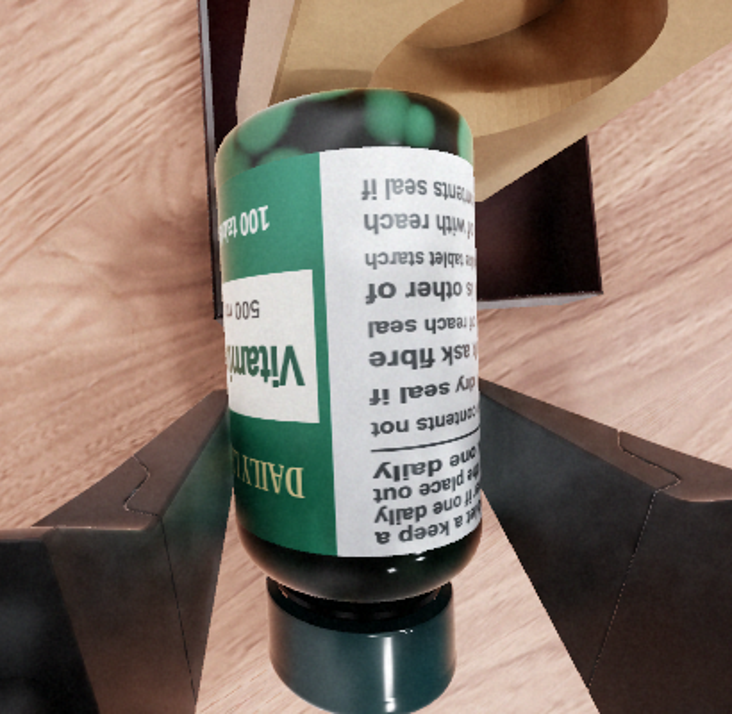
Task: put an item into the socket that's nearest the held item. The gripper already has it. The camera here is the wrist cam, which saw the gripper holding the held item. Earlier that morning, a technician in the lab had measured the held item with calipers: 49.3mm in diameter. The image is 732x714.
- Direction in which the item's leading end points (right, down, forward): [-0.05, -1.00, -0.06]
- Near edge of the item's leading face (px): [310, 86]

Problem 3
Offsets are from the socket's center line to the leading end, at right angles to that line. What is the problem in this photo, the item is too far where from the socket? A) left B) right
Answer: A

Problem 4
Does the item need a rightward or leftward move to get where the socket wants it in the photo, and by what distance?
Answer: Rightward, 31 mm

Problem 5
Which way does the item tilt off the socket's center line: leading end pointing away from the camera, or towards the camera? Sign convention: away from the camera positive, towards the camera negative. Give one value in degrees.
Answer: -5

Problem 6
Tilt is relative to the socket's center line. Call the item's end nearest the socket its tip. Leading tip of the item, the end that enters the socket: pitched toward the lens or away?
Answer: Toward the lens
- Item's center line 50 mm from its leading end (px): [348, 386]

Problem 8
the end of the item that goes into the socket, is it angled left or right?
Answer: right
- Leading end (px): [337, 136]
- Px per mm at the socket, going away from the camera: 3.0
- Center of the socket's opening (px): [499, 76]
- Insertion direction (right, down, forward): [-0.07, -1.00, 0.04]
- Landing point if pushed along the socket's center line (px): [335, 100]

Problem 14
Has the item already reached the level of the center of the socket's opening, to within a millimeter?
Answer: No
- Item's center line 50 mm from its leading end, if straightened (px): [357, 388]
